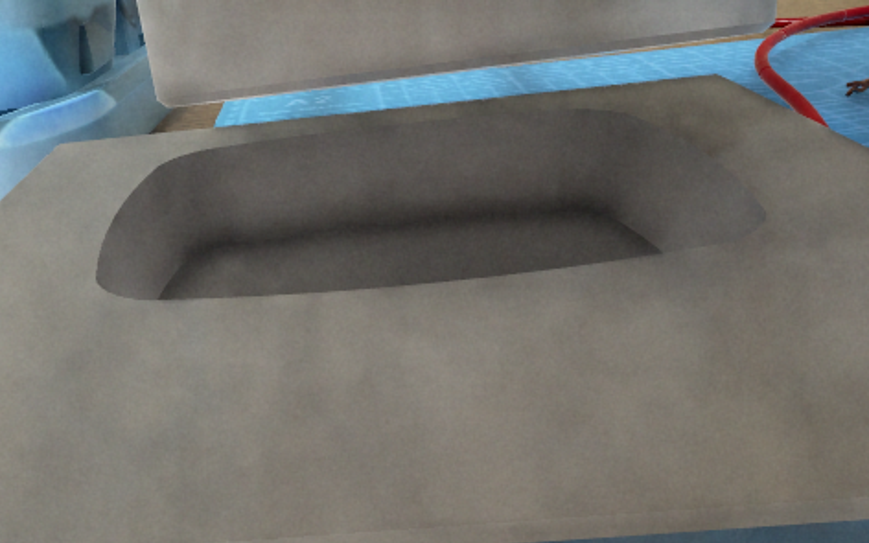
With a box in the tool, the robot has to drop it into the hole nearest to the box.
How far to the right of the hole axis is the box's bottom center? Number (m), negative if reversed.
0.0052

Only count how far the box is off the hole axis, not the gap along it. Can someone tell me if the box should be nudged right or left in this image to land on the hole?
It should be nudged left.

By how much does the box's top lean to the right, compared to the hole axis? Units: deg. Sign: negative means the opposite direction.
-2.0

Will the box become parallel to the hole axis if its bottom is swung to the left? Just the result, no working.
yes

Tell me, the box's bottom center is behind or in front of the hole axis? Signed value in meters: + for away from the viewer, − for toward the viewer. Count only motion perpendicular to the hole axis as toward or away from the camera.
0.0152

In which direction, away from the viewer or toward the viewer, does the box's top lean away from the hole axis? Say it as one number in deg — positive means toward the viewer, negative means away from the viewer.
-12.3

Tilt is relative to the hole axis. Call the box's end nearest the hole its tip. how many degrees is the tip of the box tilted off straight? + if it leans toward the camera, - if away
+12.3°

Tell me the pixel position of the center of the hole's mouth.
(404, 184)

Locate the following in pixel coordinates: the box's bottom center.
(437, 74)

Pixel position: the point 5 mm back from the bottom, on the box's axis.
(435, 37)

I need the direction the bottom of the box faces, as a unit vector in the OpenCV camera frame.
[0.12, 0.94, 0.33]

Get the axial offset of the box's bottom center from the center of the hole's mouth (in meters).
0.0110

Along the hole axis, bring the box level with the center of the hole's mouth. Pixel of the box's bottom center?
(439, 149)
